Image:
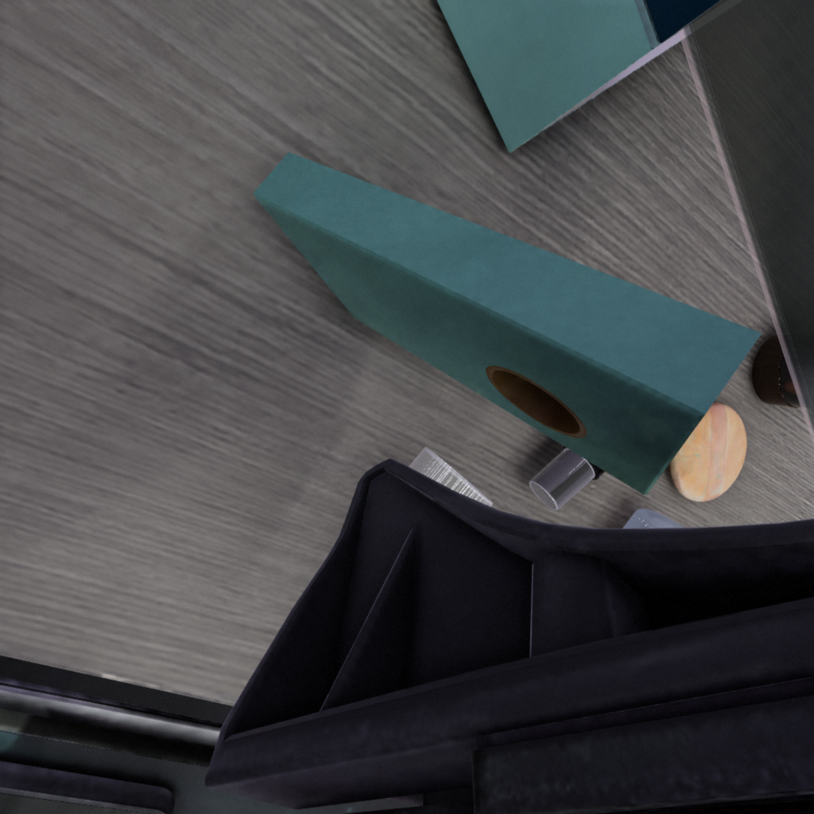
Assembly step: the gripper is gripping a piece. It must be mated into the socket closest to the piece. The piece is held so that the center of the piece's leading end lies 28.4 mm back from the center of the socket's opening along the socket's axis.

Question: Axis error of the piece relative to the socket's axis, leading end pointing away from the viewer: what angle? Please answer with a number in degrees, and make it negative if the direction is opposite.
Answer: -3
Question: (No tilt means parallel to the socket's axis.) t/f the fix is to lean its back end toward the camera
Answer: true
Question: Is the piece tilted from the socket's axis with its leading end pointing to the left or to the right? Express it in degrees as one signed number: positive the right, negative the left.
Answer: 3
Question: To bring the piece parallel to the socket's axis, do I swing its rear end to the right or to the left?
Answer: right
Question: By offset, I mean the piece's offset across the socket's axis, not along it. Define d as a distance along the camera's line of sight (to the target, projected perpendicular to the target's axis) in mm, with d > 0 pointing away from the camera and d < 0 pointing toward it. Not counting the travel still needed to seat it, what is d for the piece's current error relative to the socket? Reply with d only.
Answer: 8.9
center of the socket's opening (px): (533, 402)
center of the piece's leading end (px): (459, 474)
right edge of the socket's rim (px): (577, 433)
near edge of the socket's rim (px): (543, 390)
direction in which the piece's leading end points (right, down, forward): [0.64, -0.77, 0.02]
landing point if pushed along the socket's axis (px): (515, 399)
